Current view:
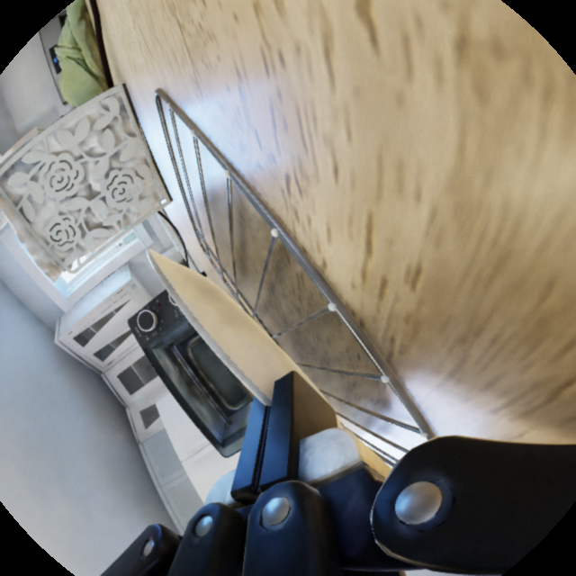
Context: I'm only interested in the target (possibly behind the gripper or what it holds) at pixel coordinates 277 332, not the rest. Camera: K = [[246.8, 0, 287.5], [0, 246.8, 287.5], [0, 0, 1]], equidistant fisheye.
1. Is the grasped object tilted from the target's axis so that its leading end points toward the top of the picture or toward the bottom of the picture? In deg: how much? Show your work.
Leading end at (268, 347)
10 mm back along its center line: (256, 358)
If it were straight, that would be at (255, 357)
The difference has a component of 1.9 px toward the bottom of the picture
At about 1.68 px/mm, that's 1.9 / 1.68 = 1.1 mm
Its back end leans asin(1.1 / 10) = 6° that way, so its leading end points toward the top of the picture
So: Up, 6 deg
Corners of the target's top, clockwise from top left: (148, 83), (480, 519), (335, 428), (199, 246)
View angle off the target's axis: 81 deg
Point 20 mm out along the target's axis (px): (251, 351)
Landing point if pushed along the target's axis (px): (281, 337)
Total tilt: 6 deg
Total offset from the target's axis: 4.6 mm
